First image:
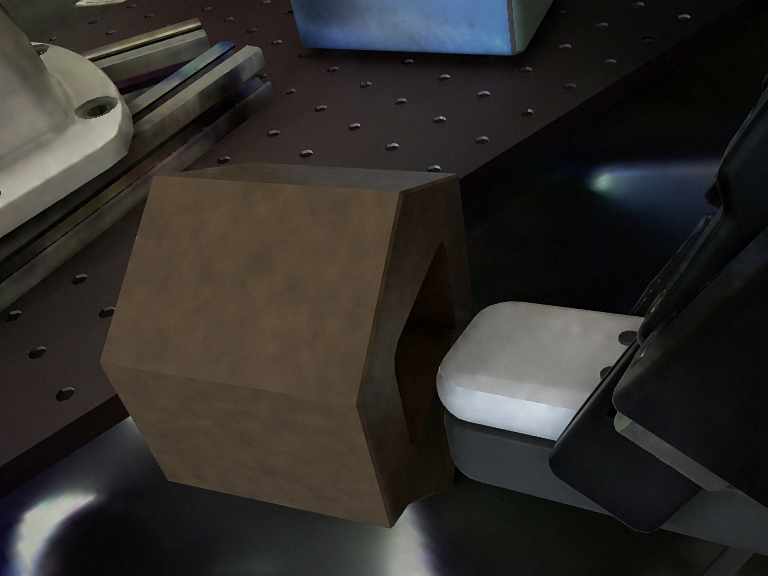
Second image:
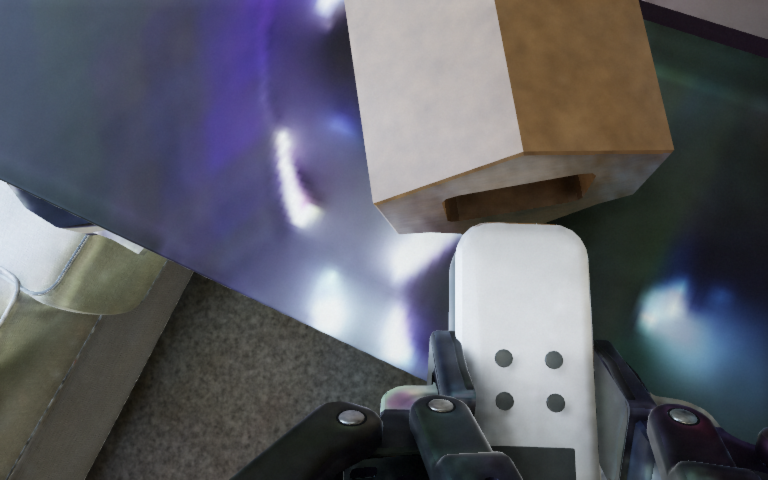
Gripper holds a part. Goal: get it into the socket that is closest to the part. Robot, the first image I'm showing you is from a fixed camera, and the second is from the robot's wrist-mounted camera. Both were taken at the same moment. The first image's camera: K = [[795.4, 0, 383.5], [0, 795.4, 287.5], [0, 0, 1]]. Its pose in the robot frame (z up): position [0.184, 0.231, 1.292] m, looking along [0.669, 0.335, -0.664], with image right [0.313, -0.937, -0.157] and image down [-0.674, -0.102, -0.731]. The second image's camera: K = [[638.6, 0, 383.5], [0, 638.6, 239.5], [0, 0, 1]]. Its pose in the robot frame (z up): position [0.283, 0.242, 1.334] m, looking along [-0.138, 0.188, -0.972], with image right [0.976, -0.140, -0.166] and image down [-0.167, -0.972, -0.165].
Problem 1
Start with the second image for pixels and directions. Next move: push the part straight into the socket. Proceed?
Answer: No. Swing the part's back end 8° to the right and 8° further from the camera, pivoting on its leading end. Turn it 9° anticlockwise, as seen from its back end. Move the part 0.0022 m to the right and 0.0102 m nearer to the camera. Then push it straight in.
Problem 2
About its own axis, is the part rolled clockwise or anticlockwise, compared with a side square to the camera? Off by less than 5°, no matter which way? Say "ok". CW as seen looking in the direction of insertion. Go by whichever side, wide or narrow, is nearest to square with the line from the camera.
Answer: clockwise
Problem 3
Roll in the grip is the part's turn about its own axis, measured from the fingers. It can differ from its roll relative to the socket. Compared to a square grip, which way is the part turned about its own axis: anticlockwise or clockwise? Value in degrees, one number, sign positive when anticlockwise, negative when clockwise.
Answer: 0
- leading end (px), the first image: (462, 381)
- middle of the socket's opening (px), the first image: (428, 341)
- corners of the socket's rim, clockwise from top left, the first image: (443, 232), (456, 329), (412, 453), (391, 356)
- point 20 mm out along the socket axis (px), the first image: (519, 353)
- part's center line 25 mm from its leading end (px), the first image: (571, 402)
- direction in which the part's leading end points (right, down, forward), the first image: [-0.85, -0.11, 0.51]
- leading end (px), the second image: (514, 234)
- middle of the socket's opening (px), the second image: (515, 199)
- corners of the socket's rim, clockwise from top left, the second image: (440, 198), (599, 170), (581, 200), (448, 223)
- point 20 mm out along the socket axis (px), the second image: (529, 274)
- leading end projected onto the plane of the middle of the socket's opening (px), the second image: (509, 208)
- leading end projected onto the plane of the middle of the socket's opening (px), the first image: (432, 377)
